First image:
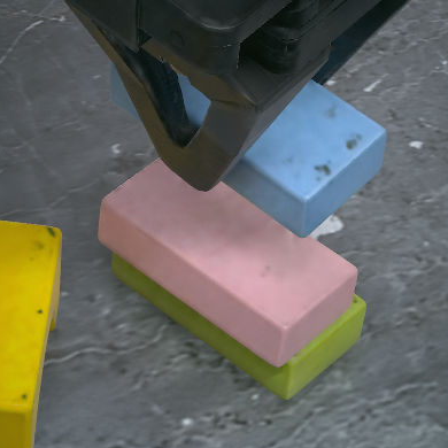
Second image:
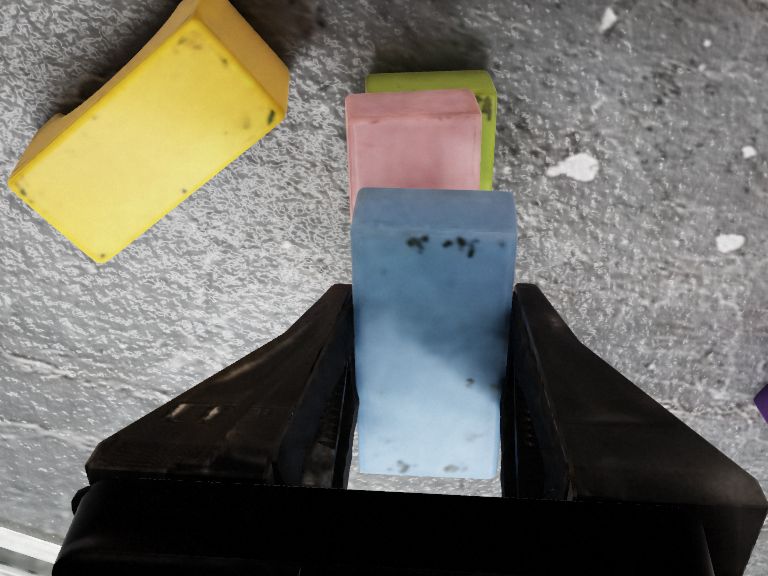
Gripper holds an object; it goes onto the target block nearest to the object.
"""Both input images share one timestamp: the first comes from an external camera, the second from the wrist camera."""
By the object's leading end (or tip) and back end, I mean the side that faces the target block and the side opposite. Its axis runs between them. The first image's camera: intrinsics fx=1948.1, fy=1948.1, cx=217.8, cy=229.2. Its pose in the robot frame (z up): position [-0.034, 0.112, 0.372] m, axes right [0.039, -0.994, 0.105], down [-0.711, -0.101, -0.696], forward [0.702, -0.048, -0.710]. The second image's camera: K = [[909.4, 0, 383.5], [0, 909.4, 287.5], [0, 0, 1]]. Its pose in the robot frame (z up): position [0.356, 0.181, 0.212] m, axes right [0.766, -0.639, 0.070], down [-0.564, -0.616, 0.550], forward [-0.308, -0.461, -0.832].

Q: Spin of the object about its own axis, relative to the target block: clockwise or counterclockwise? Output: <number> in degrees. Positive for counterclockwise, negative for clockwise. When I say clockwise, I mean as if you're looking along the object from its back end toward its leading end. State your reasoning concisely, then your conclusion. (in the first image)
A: Across its leading end, its midline runs from (149, 69) to (343, 206)
Matched to the target block, that would run from (148, 69) to (344, 205)
So it's rolled about 1° clockwise
=> -1

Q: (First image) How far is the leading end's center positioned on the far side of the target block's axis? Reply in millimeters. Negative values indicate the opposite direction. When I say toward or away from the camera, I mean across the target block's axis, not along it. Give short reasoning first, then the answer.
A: The first image: leading end at (244, 136), target block at (229, 232)
The second image: leading end at (432, 318), target block at (416, 237)
Let g be the gap along the axis, d the offset away from the first image's camera, and s the offset to the right in the first image
s ≈ -0.1 mm
In the first image it looks 23.0 mm out along the axis: 0.7 g + 0.71 d = 23.0
In the second image it looks 0.1 mm across the axis (right is positive): 0.91 d + 0.42 s = 0.1
Solving: g = 32.7 mm, d = 0.2 mm
=> +0.2

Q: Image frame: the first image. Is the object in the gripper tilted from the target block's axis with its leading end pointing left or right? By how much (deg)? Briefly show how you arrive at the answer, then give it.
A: Leading end at (244, 136)
10 mm back along its center line: (245, 108)
If it were straight, that would be at (249, 104)
The difference has a component of 2.5 px left
At about 4.33 px/mm, that's 2.5 / 4.33 = 0.6 mm
Its back end leans asin(0.6 / 10) = 3° that way, so its leading end points right
=> 3° right

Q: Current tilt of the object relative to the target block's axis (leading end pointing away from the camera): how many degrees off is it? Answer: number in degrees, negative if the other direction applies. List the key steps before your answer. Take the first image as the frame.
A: Leading end at (244, 136)
10 mm back along its center line: (245, 108)
If it were straight, that would be at (249, 104)
The difference has a component of 4.0 px toward the camera
At about 2.88 px/mm, that's 4.0 / 2.88 = 1.4 mm
Its back end leans asin(1.4 / 10) = 8° that way, so its leading end points away from the camera
=> +8

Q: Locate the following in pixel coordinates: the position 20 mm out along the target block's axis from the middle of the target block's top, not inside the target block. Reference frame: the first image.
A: (238, 174)

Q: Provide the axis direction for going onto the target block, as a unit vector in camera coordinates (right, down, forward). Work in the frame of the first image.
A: [-0.11, 0.70, 0.71]

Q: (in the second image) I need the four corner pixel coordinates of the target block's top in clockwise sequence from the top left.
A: (346, 118), (484, 111), (475, 338), (357, 346)

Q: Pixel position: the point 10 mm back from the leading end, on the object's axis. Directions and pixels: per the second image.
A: (430, 349)

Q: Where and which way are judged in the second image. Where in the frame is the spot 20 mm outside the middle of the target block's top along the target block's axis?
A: (425, 285)

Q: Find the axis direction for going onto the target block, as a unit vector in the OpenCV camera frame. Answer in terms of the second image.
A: [-0.07, -0.55, 0.83]

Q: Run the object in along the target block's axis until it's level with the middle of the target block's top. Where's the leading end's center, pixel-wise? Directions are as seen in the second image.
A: (416, 237)

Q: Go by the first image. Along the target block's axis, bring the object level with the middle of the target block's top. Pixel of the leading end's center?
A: (228, 232)

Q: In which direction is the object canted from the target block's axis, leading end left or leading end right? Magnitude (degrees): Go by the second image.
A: 9° right
